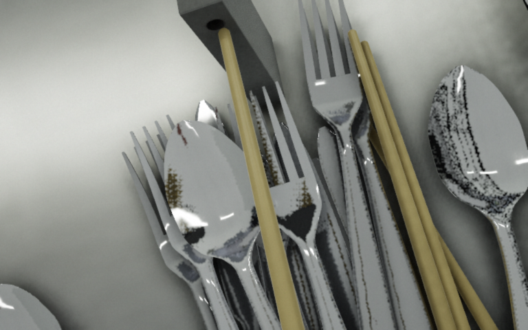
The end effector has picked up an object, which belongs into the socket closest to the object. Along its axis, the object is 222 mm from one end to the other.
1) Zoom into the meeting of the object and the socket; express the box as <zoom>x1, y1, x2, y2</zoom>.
<zoom>160, 0, 260, 100</zoom>
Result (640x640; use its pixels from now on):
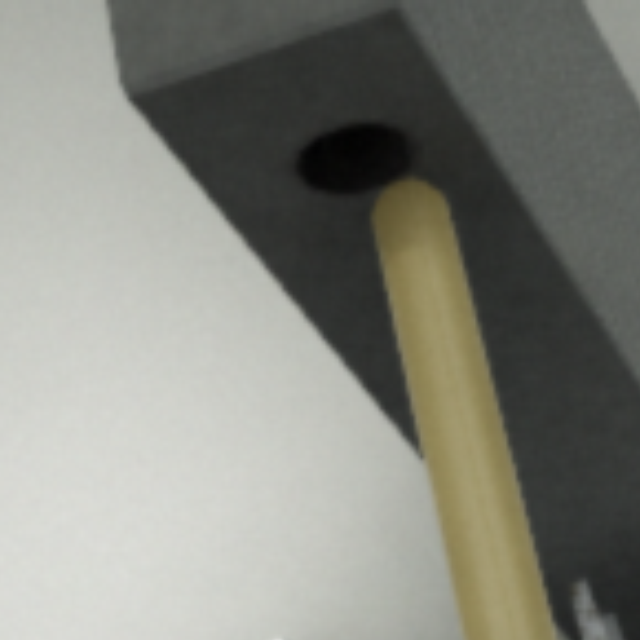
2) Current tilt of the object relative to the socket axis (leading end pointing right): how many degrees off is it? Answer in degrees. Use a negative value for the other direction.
-2
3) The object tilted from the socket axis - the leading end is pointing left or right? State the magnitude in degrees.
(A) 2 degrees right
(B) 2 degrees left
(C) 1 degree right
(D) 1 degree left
B
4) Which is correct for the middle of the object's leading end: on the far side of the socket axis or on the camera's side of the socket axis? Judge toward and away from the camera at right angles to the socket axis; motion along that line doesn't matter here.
far side
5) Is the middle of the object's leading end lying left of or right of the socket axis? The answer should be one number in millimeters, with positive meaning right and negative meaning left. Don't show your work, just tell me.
2
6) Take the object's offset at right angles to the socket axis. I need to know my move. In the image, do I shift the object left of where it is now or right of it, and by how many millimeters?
Left of it, 2 mm
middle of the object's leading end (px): (405, 193)
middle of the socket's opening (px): (355, 159)
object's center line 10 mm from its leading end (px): (443, 357)
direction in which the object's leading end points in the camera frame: [-0.22, -0.92, 0.33]
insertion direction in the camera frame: [-0.19, -0.93, 0.30]
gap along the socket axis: 2 mm
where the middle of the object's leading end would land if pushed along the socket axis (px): (400, 168)
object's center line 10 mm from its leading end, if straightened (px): (438, 361)
